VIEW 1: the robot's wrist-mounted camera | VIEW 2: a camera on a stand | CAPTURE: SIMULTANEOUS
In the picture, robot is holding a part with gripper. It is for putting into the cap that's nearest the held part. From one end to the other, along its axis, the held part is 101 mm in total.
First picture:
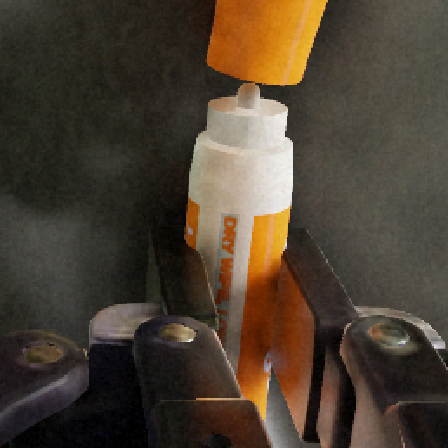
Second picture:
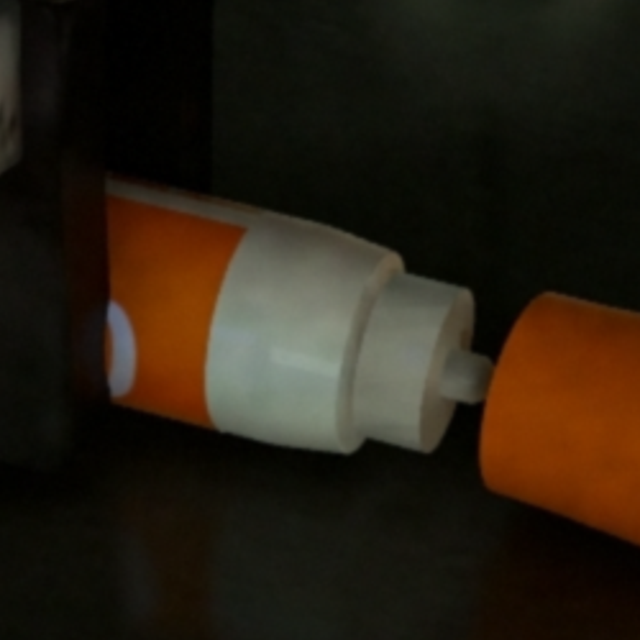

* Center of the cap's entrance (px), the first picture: (253, 69)
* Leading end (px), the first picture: (250, 82)
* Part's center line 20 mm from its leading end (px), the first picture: (238, 196)
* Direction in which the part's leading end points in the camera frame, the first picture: [0.01, -0.93, -0.37]
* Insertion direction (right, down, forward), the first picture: [0.14, -0.90, -0.41]
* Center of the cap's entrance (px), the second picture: (523, 392)
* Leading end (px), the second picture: (496, 384)
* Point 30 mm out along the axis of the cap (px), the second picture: (177, 292)
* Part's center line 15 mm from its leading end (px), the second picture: (309, 337)
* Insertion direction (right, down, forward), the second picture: [0.90, 0.31, -0.31]
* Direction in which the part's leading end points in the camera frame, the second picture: [0.95, 0.27, -0.19]
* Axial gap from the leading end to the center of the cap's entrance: 2 mm
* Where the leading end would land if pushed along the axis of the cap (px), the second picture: (523, 392)
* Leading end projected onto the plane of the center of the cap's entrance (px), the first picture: (253, 69)
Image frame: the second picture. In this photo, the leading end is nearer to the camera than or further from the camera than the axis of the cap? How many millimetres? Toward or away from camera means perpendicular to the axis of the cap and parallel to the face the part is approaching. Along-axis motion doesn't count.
0 mm
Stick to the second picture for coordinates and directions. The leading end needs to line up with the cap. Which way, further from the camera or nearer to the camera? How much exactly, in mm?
0 mm
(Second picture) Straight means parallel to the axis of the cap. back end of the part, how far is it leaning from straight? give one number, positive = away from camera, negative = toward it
-8°
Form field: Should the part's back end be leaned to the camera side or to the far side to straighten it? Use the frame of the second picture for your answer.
The back end should be leaned 8° to the far side.
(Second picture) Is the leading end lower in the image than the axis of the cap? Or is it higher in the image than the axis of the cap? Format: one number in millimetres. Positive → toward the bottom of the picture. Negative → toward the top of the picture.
0
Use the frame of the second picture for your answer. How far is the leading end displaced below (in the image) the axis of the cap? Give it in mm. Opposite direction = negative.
0
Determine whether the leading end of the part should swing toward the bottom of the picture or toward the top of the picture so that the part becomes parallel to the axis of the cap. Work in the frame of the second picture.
Down
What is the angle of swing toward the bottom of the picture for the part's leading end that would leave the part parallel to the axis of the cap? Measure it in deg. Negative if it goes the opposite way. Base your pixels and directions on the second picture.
2
